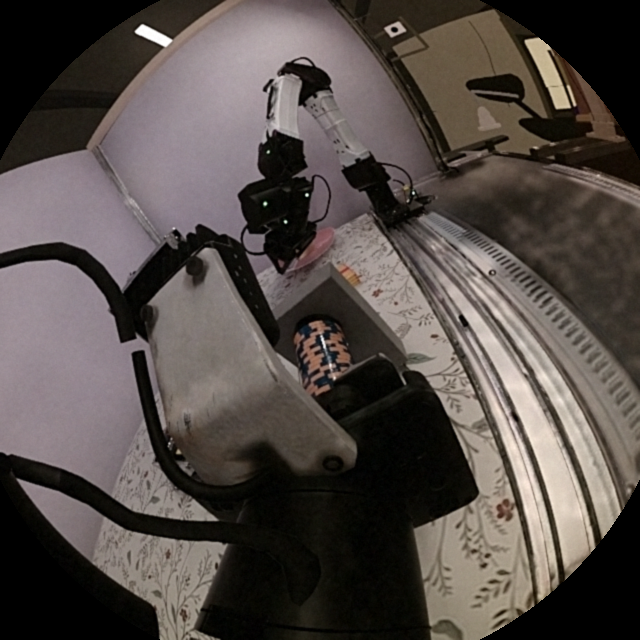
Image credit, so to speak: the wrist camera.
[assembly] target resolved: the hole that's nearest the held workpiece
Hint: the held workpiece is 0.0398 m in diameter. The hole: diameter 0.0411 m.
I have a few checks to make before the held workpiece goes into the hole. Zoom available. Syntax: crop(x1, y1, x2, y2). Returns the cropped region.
crop(260, 300, 380, 420)
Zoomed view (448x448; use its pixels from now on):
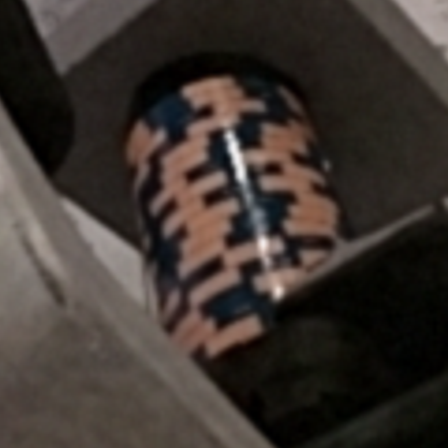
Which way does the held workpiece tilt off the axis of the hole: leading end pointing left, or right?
left
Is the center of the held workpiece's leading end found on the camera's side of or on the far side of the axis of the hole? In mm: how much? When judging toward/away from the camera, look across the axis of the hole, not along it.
0 mm
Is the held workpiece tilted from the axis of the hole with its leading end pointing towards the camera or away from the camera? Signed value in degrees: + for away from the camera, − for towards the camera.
-6
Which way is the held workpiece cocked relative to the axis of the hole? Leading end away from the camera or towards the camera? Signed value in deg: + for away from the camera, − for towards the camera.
-6
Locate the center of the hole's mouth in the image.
[219, 130]
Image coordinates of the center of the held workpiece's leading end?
[218, 147]
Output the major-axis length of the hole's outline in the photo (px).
188
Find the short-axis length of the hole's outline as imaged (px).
147
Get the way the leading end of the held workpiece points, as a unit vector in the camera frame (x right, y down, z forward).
[-0.22, -0.64, 0.73]
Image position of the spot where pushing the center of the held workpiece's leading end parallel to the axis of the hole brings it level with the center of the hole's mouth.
[218, 129]
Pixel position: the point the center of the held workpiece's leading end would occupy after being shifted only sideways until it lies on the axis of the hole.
[218, 148]
